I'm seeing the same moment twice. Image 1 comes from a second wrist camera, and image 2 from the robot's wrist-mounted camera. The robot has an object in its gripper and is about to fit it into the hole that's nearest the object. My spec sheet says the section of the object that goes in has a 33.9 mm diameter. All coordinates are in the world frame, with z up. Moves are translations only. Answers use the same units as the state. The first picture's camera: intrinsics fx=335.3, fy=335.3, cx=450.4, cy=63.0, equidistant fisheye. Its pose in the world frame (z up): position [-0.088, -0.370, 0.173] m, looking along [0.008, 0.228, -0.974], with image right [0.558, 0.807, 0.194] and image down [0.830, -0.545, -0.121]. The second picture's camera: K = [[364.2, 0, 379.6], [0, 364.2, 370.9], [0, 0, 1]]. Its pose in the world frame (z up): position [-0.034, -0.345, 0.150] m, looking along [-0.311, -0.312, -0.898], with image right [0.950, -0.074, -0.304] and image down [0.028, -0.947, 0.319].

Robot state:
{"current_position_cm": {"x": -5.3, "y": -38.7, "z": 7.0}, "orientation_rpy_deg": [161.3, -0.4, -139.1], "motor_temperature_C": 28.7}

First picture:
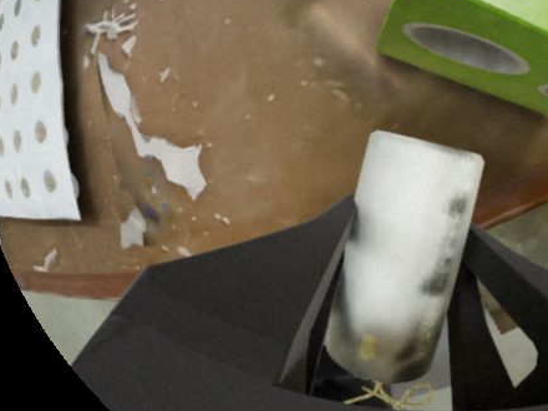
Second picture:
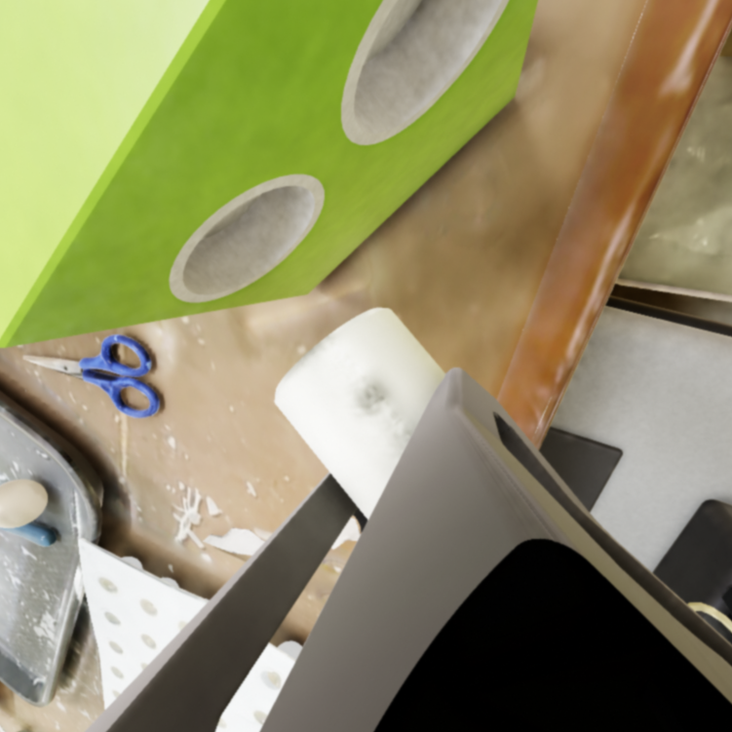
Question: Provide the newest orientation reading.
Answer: [161.3, -0.4, -139.1]
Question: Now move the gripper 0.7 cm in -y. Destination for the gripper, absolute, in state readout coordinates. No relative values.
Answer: {"x": -5.3, "y": -39.4, "z": 7.0}
